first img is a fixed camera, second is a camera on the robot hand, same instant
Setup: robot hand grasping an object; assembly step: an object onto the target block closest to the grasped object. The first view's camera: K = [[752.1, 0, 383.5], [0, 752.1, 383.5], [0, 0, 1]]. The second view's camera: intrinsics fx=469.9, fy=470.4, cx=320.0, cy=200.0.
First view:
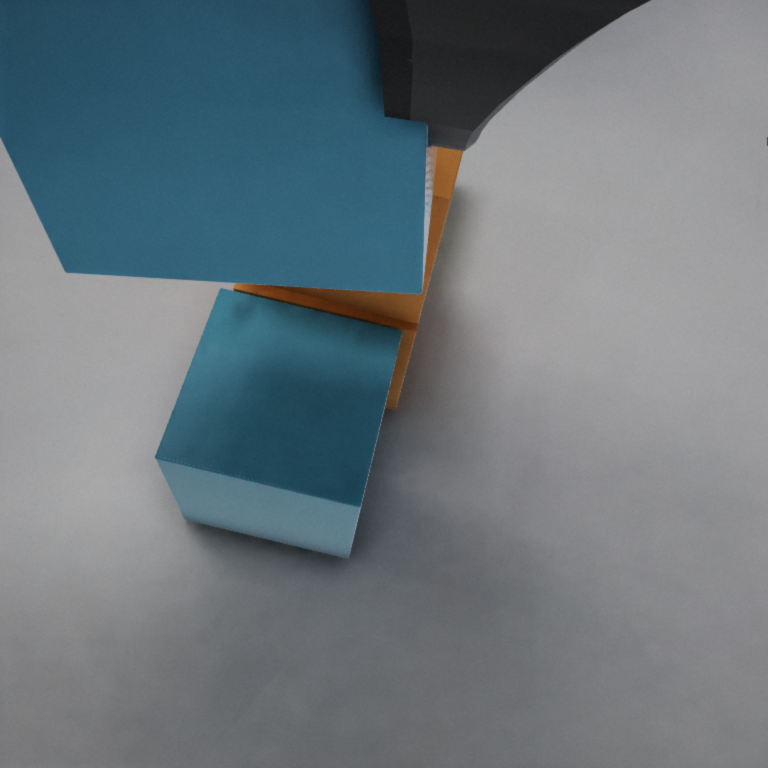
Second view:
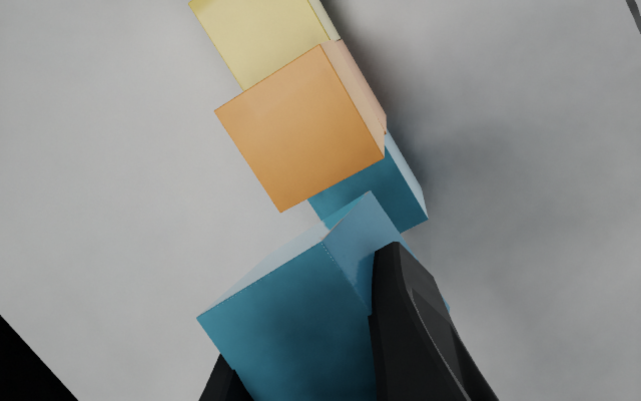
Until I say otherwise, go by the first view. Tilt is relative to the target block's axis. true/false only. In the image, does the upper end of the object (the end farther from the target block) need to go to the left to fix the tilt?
false

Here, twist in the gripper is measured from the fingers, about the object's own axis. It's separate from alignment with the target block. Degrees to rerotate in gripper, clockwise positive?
+5.5°

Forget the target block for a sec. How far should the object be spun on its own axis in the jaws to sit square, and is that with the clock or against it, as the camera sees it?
5.5 degrees with the clock

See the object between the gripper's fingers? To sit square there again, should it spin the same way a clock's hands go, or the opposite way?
It should spin the same way as a clock's hands, by 5.5°.

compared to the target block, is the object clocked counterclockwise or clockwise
counterclockwise

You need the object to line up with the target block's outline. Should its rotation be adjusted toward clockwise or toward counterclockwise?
It should be adjusted toward clockwise.

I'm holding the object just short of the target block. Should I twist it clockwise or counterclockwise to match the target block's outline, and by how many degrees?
Clockwise, 5.7 degrees.

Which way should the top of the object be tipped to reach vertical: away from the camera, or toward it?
toward

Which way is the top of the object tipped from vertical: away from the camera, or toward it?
away

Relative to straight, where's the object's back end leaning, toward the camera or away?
It's leaning away from the camera.
